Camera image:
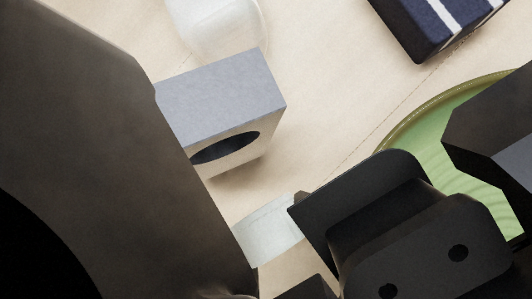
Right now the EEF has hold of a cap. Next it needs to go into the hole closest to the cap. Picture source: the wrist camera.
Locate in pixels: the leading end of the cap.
(259, 210)

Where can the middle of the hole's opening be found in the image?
(224, 148)

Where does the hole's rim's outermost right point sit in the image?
(260, 133)

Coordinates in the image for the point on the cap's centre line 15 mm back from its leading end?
(277, 240)

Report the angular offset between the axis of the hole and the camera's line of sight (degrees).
78 degrees

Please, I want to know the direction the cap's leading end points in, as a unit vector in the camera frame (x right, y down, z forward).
[-0.52, -0.82, 0.23]

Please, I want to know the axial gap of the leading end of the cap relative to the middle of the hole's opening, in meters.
0.033 m

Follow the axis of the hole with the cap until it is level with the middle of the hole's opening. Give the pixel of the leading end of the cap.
(231, 145)

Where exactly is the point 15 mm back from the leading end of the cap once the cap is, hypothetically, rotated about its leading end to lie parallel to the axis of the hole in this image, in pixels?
(273, 242)

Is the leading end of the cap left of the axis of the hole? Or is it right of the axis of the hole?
Right

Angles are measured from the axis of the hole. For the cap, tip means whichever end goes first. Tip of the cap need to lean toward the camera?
Yes

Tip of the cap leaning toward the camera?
No

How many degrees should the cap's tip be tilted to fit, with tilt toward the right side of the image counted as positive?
7°

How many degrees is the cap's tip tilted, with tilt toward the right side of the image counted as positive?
-7°

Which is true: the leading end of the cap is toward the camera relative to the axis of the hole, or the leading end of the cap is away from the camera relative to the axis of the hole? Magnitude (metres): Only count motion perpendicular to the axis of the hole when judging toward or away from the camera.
Hard to tell from this view: probably between 0.003 m toward and 0.007 m away. A closer look or another angle would help.

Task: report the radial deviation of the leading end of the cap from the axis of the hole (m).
0.003 m
